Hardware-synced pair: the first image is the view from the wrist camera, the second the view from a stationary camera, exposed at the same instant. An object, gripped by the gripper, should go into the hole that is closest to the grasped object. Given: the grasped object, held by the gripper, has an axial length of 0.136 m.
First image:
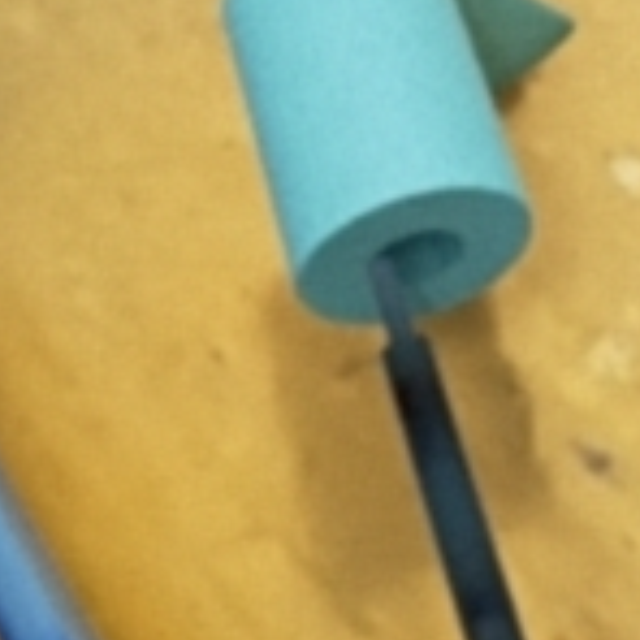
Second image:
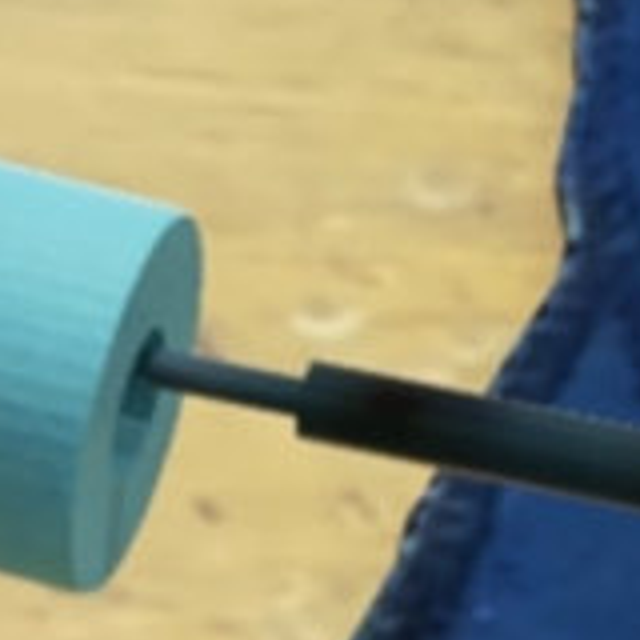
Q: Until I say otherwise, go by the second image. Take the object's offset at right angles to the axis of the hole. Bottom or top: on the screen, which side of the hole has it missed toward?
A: top
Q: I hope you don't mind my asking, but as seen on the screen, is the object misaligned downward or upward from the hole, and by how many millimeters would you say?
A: Upward, 2.3 mm
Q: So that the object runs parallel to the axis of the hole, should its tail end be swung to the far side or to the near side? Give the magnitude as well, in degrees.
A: 0°
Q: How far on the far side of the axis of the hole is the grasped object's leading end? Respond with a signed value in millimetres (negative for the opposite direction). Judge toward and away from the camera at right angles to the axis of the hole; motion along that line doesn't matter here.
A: -4.9
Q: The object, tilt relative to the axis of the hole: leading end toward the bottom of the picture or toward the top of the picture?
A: down
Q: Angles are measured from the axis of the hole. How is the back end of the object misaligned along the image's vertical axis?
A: Tilted up
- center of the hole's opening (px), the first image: [416, 258]
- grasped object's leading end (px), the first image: [378, 263]
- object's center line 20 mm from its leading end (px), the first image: [441, 457]
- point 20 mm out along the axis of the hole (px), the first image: [478, 454]
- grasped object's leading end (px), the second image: [155, 368]
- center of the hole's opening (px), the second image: [138, 404]
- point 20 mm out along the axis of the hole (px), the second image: [462, 490]
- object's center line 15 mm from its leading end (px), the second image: [403, 417]
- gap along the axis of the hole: 1.5 mm
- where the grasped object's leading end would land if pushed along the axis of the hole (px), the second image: [130, 361]
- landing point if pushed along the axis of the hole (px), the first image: [374, 249]
